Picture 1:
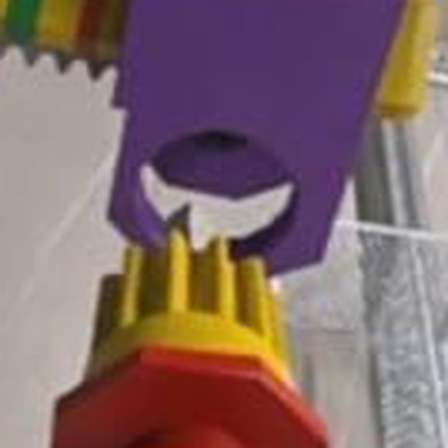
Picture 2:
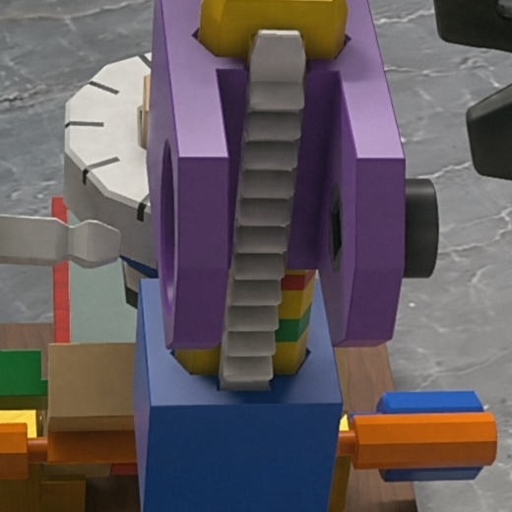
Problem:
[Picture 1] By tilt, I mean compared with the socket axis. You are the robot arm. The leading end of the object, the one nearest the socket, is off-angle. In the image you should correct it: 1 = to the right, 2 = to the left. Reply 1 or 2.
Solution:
1
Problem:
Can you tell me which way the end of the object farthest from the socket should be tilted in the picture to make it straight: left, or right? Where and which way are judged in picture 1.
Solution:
Left
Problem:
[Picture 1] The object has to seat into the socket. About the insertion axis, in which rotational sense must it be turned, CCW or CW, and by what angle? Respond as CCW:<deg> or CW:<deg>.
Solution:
CCW:9
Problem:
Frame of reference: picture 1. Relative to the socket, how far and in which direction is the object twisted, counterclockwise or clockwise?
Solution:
It's twisted 9° clockwise.
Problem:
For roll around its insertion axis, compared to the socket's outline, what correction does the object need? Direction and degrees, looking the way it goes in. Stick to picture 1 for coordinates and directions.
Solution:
Counterclockwise 9°
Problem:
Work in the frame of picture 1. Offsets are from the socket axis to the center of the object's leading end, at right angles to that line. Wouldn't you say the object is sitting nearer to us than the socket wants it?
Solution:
Yes
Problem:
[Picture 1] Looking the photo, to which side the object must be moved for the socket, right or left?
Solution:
Right
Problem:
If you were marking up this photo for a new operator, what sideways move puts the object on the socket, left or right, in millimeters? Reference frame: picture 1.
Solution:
Right, 5 mm
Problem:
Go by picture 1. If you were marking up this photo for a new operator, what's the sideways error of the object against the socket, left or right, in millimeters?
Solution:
Left, 5 mm
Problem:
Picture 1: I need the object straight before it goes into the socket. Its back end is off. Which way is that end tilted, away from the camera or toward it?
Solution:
Toward the camera.
